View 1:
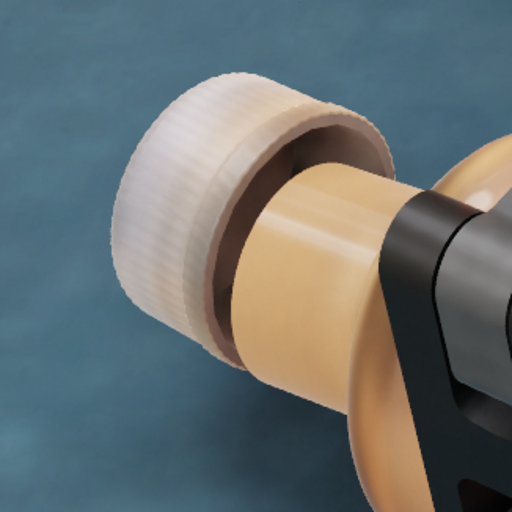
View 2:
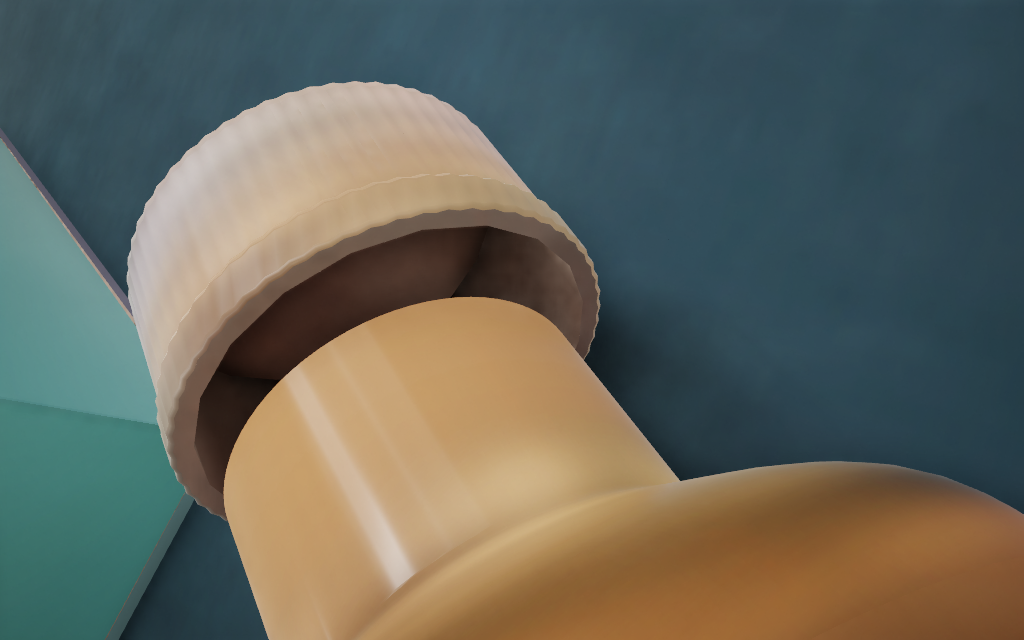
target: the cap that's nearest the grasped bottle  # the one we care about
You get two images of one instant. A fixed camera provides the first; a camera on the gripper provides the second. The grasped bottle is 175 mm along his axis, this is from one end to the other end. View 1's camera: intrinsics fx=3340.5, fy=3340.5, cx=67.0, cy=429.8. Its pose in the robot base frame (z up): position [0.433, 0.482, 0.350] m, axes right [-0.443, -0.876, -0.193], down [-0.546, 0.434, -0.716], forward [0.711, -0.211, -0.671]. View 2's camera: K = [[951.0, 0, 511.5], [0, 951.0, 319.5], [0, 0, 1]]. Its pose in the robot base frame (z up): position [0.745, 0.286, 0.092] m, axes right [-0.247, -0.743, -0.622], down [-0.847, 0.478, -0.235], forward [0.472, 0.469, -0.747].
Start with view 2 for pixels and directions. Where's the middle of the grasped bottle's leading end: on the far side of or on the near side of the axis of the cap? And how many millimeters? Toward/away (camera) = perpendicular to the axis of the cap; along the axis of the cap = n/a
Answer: Far side, 3.3 mm
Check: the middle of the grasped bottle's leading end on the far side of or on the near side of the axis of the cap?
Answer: Far side
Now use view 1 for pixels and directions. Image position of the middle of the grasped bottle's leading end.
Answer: [308, 275]
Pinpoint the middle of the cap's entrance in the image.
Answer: [301, 243]
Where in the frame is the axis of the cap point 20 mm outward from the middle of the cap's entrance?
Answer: [401, 294]
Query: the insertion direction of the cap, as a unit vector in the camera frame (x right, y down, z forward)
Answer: [-0.68, -0.40, 0.62]
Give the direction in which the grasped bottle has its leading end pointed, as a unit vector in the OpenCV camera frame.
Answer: [-0.71, -0.30, 0.63]
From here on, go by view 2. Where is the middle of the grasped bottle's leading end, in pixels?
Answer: [414, 449]
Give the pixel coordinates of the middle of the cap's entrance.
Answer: [403, 389]
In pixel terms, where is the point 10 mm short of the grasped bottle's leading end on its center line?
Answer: [460, 532]
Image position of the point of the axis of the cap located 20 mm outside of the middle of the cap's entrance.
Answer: [502, 571]
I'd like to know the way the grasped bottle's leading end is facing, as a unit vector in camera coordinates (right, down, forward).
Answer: [-0.45, -0.60, 0.66]
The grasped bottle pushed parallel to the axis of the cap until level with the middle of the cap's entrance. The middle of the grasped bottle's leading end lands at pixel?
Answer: [396, 416]
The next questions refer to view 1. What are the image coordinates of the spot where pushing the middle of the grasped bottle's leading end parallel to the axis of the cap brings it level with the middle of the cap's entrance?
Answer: [288, 265]
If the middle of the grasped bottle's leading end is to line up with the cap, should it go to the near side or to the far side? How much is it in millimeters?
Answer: Far side, 0.5 mm
